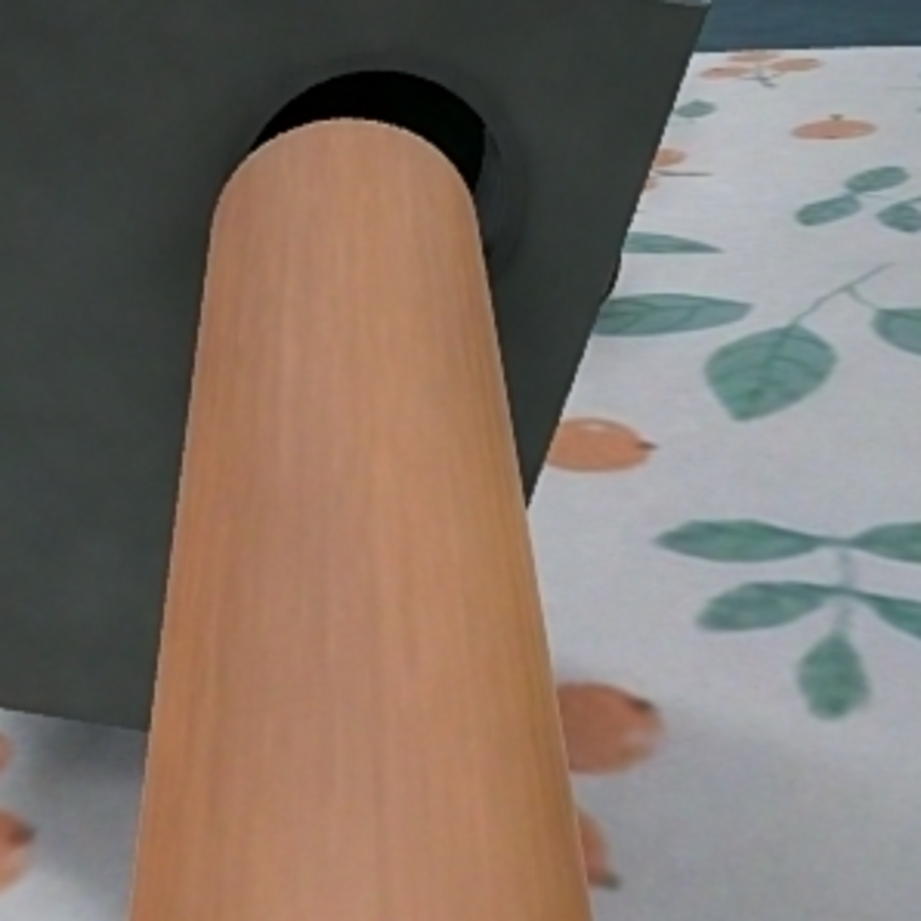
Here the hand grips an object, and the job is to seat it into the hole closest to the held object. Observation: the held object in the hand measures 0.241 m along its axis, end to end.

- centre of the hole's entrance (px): [368, 210]
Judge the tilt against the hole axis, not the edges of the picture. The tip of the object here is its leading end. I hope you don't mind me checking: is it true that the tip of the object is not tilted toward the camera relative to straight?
No
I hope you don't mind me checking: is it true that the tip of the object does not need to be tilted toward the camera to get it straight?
Yes
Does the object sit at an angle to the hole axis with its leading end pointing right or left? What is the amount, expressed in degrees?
right, 1 deg
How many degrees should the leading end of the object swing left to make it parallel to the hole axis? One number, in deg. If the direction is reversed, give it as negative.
1
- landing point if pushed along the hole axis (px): [341, 211]
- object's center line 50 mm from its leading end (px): [348, 625]
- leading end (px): [342, 236]
